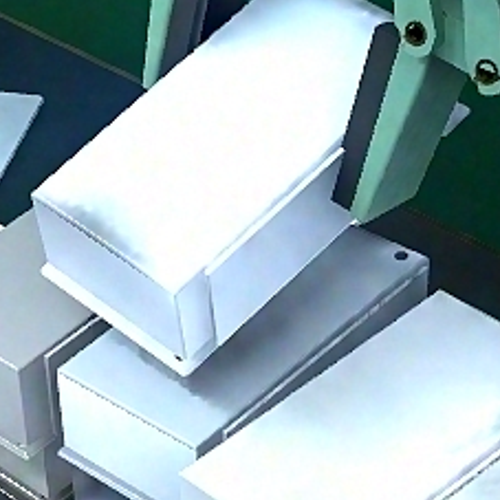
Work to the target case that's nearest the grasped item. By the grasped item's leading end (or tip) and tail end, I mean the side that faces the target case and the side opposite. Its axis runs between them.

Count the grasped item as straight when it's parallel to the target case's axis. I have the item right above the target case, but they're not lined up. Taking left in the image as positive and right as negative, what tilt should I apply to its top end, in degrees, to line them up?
-3.0°
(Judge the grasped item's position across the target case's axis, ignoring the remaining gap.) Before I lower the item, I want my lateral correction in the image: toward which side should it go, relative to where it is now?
The left.
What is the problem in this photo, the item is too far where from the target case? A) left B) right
B
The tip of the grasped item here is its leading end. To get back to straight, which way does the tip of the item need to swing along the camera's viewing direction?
Toward the camera
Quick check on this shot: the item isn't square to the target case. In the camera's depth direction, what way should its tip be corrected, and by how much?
Toward the camera, 14.7°
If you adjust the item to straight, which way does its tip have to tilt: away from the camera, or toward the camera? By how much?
Toward the camera, 14.7 degrees
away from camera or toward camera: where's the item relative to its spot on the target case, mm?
away from camera, 7 mm
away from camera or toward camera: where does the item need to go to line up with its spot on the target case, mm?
toward camera, 7 mm
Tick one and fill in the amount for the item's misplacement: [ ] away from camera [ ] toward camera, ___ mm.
Away from camera, 7 mm
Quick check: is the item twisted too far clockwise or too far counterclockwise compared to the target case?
clockwise
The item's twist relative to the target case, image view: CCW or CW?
CW
